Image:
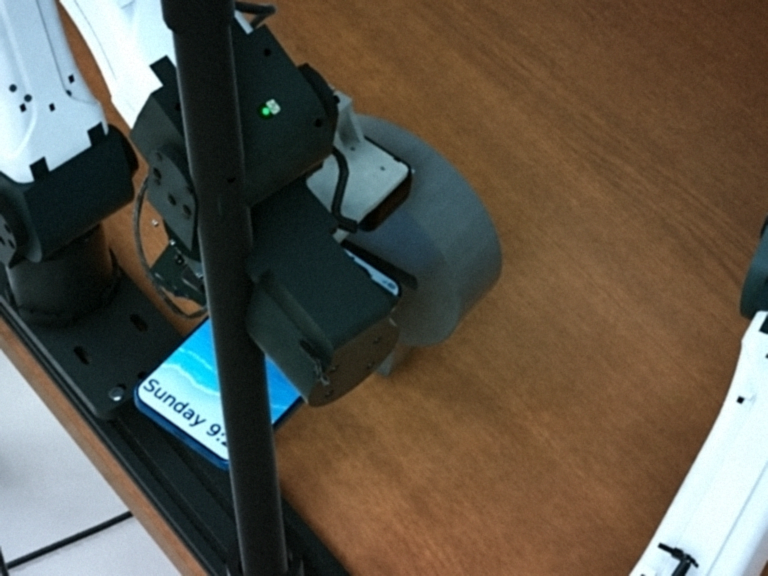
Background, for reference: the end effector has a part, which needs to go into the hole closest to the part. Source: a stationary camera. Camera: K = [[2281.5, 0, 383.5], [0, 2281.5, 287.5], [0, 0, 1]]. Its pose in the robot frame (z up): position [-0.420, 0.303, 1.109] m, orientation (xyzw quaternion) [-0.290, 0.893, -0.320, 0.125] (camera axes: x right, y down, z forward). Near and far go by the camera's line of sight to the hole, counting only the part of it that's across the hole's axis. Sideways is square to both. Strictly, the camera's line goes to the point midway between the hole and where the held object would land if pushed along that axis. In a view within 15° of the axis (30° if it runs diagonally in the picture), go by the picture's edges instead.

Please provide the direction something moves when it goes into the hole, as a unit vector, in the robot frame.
[0.00, -1.00, 0.00]
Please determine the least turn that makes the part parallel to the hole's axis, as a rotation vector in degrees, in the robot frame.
[-1, 0, 1]
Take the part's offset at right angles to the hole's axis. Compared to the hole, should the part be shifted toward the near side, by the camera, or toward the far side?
Toward the far side, 2 mm.
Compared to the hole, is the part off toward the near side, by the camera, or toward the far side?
Toward the near side, 2 mm.
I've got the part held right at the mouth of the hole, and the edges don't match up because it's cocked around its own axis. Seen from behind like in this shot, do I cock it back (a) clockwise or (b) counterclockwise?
b
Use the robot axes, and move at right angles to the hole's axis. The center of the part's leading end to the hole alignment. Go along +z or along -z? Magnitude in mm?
2 mm -z
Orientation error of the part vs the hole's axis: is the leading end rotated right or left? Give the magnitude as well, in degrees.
1 degree right
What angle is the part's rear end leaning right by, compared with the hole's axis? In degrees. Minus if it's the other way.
-1
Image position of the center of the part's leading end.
(358, 257)
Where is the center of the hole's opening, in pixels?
(361, 254)
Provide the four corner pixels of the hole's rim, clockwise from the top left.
(305, 217), (417, 278), (418, 292), (307, 232)
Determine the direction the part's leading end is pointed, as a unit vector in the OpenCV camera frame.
[0.62, -0.61, 0.50]
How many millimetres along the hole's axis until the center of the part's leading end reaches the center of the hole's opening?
4 mm
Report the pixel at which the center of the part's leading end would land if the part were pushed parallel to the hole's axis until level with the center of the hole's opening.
(362, 253)
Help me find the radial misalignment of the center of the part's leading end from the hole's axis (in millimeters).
2
